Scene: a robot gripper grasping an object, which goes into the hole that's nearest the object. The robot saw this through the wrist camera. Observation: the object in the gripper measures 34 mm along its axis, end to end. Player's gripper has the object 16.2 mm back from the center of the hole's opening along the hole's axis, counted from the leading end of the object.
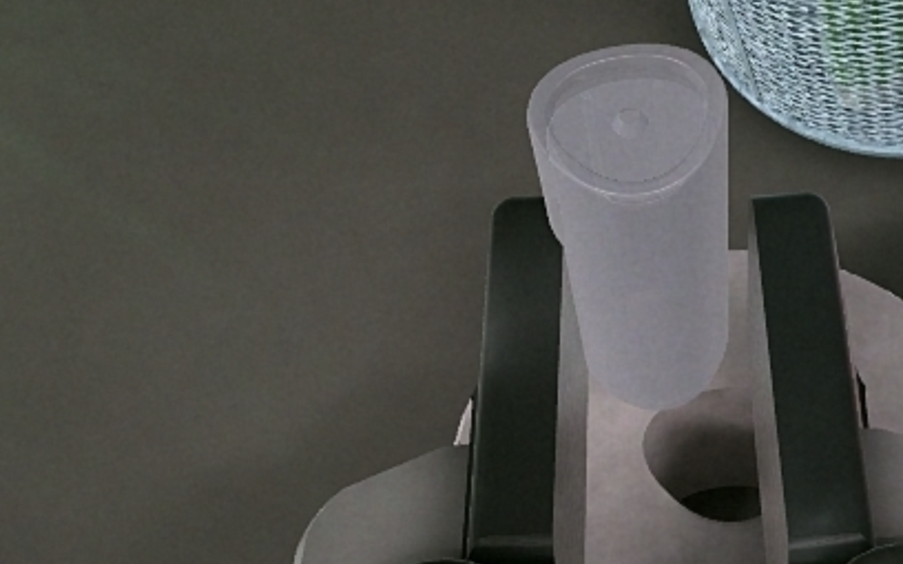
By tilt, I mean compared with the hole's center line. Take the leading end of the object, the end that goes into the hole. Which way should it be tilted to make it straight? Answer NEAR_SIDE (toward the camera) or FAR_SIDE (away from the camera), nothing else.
NEAR_SIDE
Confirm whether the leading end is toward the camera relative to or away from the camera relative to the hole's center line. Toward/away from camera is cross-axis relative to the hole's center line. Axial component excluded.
away
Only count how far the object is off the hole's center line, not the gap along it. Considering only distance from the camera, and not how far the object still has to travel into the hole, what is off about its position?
It is too far from the camera
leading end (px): [654, 341]
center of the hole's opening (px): [725, 449]
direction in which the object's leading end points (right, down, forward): [0.05, 0.51, 0.86]
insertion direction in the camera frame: [0.06, 0.63, 0.78]
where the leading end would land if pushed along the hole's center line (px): [664, 434]
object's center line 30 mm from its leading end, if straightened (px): [630, 108]
